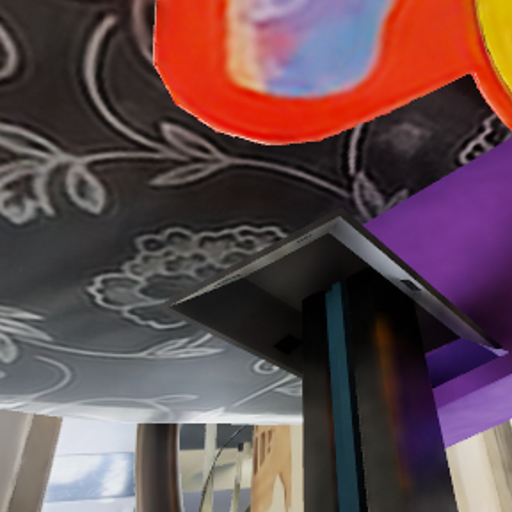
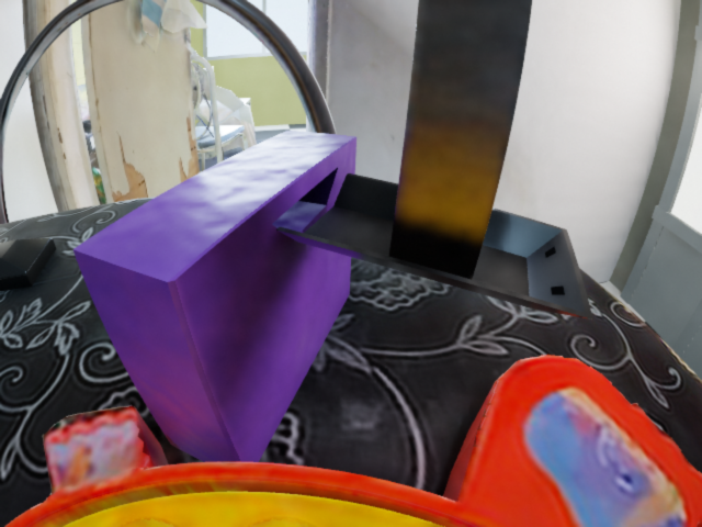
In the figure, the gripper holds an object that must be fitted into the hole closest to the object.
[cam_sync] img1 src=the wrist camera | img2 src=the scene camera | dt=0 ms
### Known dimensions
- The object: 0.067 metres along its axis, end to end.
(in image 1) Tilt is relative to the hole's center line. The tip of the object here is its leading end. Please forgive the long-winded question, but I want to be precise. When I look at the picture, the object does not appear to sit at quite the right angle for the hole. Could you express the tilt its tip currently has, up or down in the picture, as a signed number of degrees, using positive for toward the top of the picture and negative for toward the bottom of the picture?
-4°
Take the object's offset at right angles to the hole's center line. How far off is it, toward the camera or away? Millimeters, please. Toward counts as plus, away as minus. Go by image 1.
-1.5 mm
